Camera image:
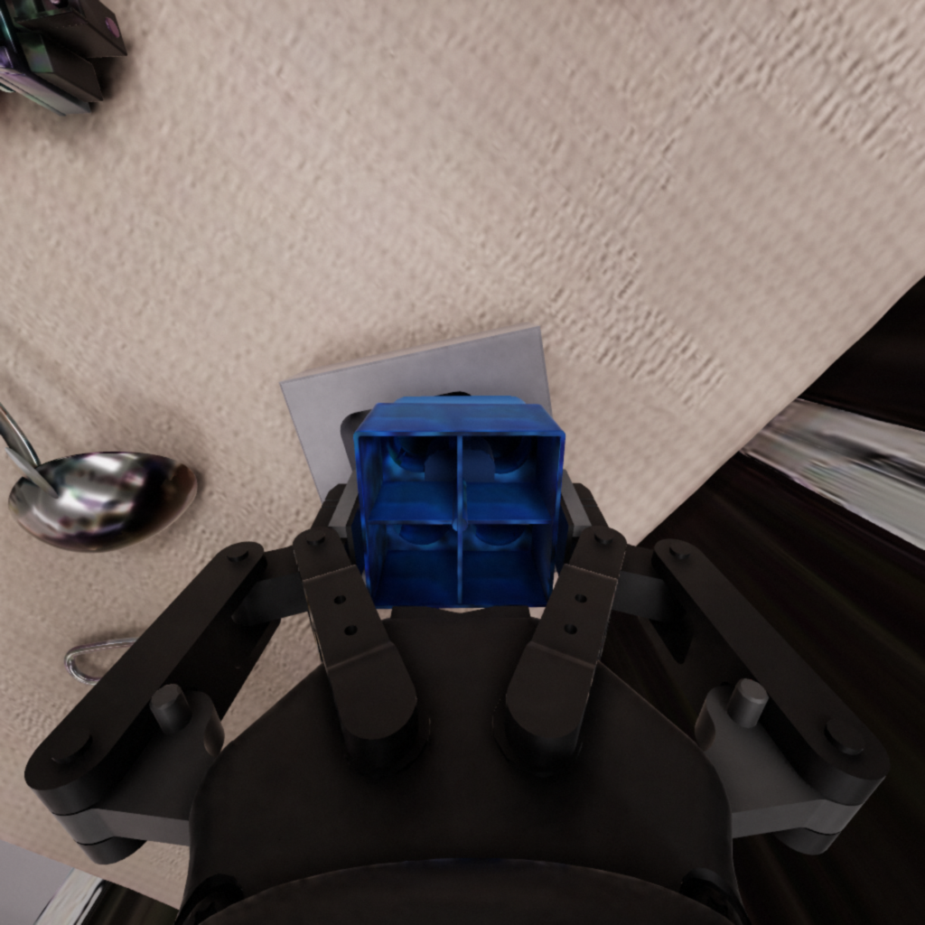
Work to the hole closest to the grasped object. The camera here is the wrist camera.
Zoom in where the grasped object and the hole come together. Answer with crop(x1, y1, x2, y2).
crop(270, 230, 640, 600)
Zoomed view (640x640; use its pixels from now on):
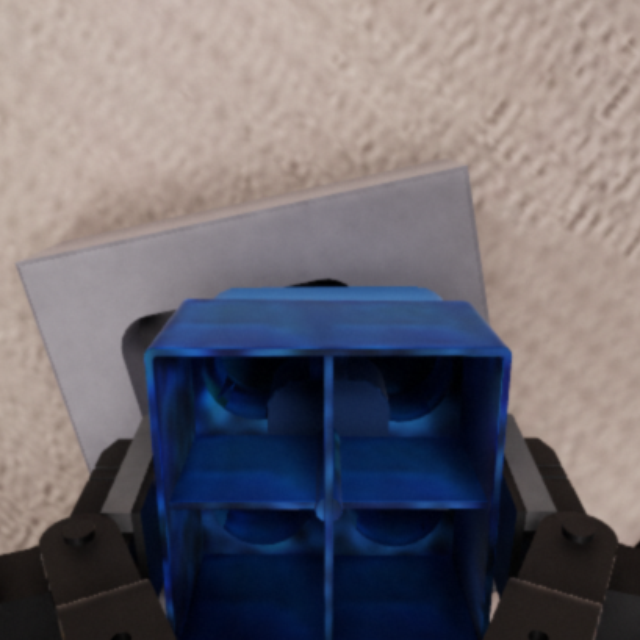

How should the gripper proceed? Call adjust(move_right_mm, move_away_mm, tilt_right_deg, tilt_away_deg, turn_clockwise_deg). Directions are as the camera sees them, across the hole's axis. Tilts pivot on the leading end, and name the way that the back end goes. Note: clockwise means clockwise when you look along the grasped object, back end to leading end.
adjust(-16.3, 4.7, 0, 0, -12)
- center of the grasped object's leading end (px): (328, 405)
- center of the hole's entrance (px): (262, 414)
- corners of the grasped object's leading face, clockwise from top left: (203, 287), (451, 286), (439, 512), (216, 513)
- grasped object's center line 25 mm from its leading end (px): (328, 444)
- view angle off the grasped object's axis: 20 deg
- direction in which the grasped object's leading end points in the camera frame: [-0.01, -0.34, 0.94]
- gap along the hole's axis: 0.09 cm
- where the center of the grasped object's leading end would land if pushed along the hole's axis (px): (328, 404)
